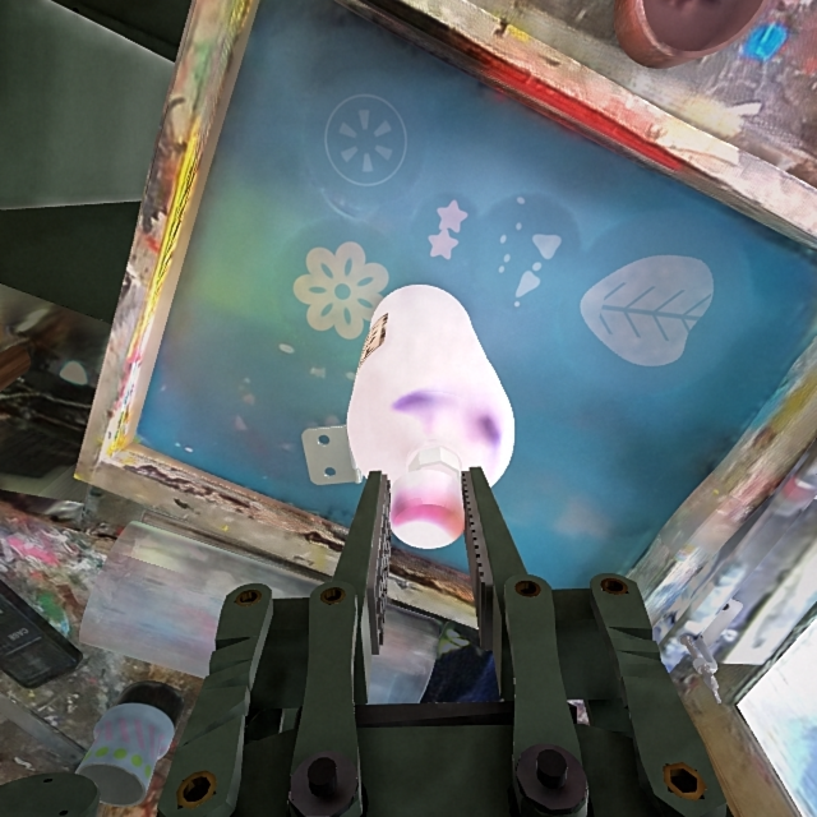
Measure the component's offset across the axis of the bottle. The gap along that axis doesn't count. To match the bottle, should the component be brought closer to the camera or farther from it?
Farther

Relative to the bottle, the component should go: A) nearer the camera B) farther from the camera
B

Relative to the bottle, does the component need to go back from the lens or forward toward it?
Back from the lens, 3.2 mm.

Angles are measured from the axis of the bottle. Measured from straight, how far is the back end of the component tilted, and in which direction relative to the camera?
13.6°, away from the camera

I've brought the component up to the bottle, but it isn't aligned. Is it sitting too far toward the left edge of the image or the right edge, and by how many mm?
The left edge, 3.9 mm

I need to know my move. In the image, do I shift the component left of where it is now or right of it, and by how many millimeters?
Right of it, 3.9 mm
